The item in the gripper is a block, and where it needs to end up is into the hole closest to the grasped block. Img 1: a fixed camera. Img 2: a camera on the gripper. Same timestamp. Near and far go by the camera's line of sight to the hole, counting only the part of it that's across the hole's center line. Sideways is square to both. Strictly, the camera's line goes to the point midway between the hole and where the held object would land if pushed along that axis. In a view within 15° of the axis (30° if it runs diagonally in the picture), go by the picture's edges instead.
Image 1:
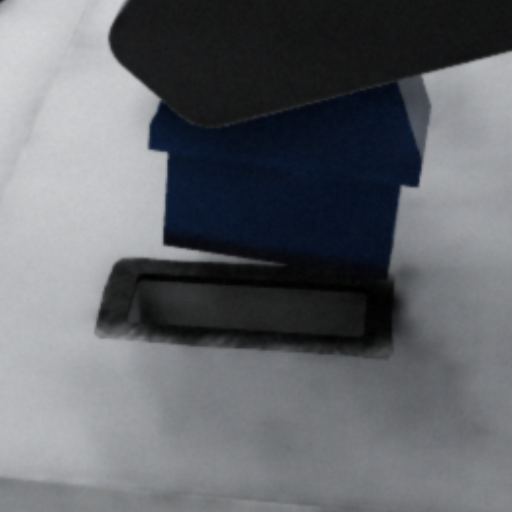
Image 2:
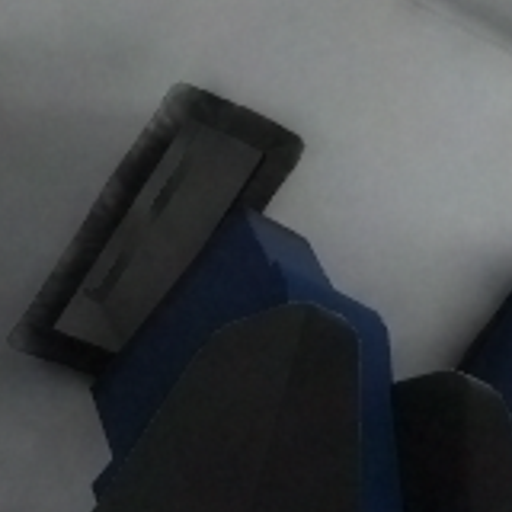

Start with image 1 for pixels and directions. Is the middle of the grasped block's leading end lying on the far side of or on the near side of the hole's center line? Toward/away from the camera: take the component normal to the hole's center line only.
Far side
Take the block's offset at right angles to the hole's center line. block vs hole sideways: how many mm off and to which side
2.7 mm, right
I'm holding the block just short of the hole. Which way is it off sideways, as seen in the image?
Right.
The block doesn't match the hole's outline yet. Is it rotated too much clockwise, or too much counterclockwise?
It's rotated too much clockwise.
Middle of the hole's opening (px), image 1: (246, 303)
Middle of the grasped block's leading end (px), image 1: (278, 241)
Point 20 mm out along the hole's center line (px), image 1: (241, 90)
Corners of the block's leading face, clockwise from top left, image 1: (177, 205), (394, 238), (387, 280), (162, 245)
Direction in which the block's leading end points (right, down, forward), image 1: [0.03, 0.86, 0.51]
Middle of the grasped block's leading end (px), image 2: (197, 313)
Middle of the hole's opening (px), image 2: (160, 243)
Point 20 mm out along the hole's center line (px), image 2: (250, 396)
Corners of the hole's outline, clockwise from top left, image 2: (188, 115), (270, 154), (133, 364), (49, 332)
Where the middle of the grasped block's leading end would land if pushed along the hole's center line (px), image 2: (180, 284)
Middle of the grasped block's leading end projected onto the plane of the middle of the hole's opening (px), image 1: (278, 282)
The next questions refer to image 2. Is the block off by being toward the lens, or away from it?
Away from the lens, 4.2 mm.
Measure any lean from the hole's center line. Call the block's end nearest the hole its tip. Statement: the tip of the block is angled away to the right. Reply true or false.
true
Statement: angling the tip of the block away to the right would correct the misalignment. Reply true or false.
false
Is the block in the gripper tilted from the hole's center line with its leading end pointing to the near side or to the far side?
Near side
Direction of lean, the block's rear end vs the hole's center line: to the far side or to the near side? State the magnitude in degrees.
Far side, 2°
